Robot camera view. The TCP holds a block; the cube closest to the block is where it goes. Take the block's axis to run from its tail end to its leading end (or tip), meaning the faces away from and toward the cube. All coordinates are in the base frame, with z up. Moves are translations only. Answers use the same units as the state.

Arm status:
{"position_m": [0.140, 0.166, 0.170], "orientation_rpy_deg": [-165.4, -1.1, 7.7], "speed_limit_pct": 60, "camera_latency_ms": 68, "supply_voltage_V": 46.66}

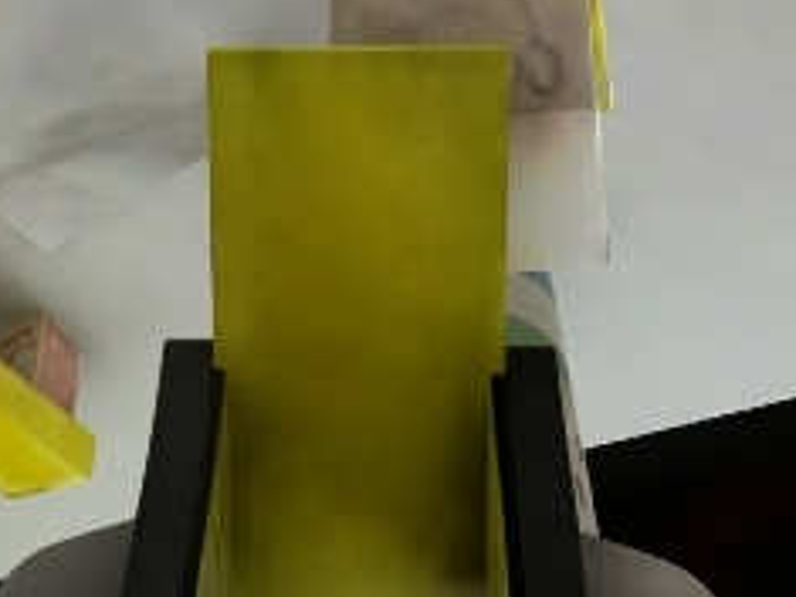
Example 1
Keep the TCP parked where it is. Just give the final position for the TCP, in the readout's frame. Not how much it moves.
[0.140, 0.166, 0.170]

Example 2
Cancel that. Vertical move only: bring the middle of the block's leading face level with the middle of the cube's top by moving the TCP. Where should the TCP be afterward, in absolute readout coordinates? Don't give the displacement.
[0.140, 0.166, 0.160]
